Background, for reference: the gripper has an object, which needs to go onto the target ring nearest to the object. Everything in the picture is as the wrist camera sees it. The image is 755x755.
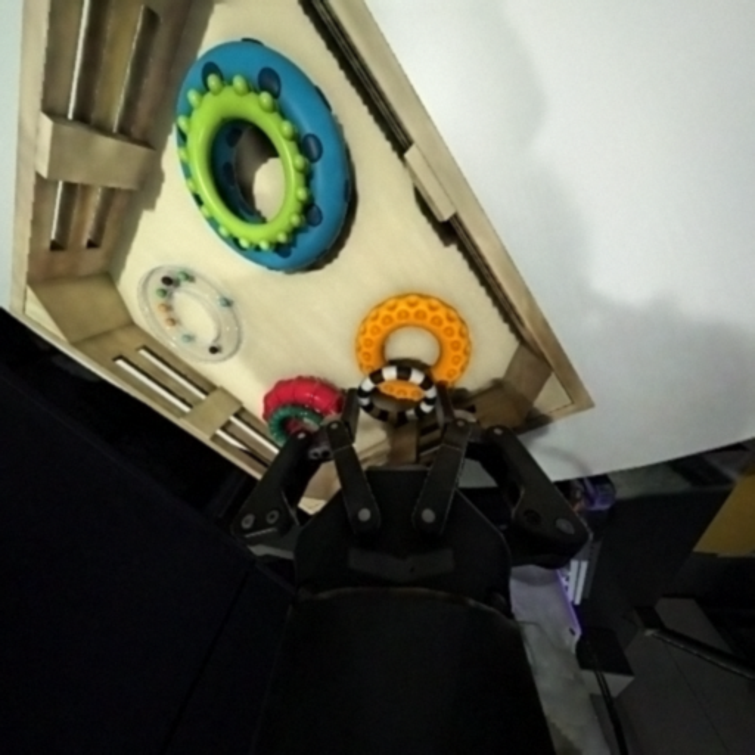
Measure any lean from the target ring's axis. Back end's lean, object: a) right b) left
a
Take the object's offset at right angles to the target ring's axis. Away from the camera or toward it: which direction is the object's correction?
Toward the camera.
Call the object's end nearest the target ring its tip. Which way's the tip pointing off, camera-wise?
Toward the camera.
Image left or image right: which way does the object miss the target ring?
Image left
